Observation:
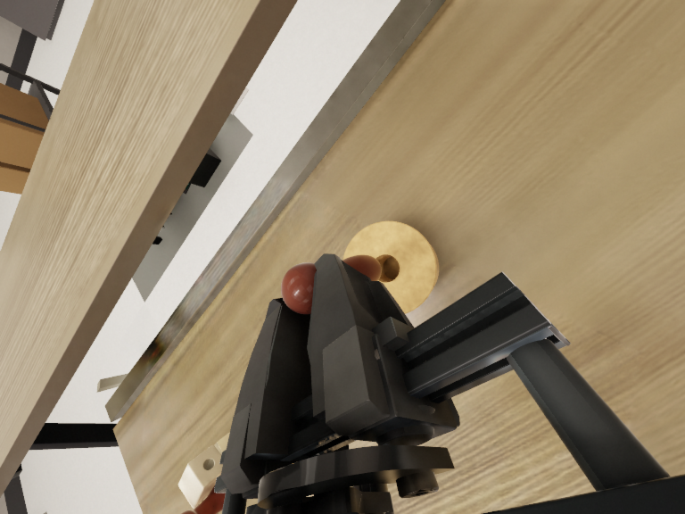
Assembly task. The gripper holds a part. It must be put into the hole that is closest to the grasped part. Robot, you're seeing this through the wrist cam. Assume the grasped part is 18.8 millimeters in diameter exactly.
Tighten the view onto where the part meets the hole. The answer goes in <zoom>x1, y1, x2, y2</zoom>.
<zoom>320, 220, 420, 320</zoom>
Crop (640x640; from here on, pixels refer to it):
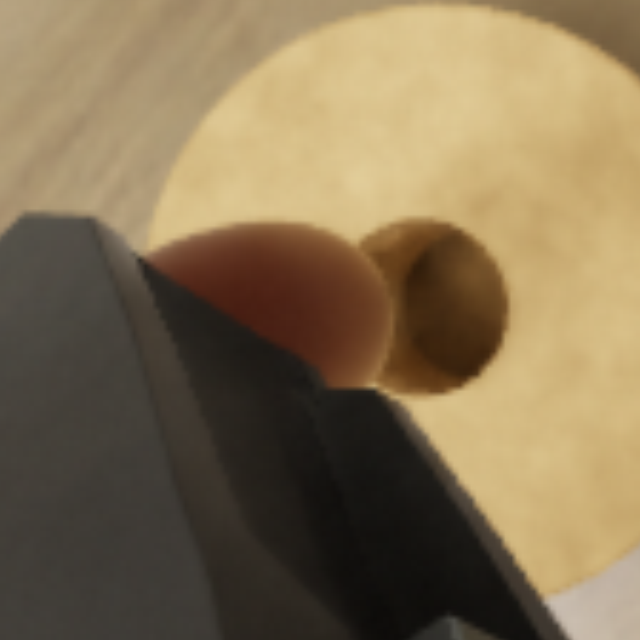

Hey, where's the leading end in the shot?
(309, 316)

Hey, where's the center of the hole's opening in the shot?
(417, 307)

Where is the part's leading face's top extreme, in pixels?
(306, 226)

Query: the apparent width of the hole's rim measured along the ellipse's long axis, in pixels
180 px

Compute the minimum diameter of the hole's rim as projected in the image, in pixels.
175 px

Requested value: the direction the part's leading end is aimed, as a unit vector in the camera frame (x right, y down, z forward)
[0.44, -0.05, 0.89]

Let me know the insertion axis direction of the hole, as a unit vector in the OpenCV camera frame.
[0.41, 0.03, 0.91]

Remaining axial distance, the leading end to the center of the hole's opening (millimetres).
Hard to tell from nearly end-on: about 22 to 40 mm. A side view would help.

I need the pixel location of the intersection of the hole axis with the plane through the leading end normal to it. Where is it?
(326, 312)

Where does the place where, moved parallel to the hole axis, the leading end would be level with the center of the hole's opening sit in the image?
(403, 311)

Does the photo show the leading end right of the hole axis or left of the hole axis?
left

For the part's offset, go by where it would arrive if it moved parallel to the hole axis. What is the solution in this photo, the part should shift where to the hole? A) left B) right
B

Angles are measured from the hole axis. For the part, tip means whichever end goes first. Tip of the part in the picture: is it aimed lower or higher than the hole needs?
higher

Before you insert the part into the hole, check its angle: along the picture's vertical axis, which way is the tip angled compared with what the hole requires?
Up

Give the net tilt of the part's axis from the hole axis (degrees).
5°
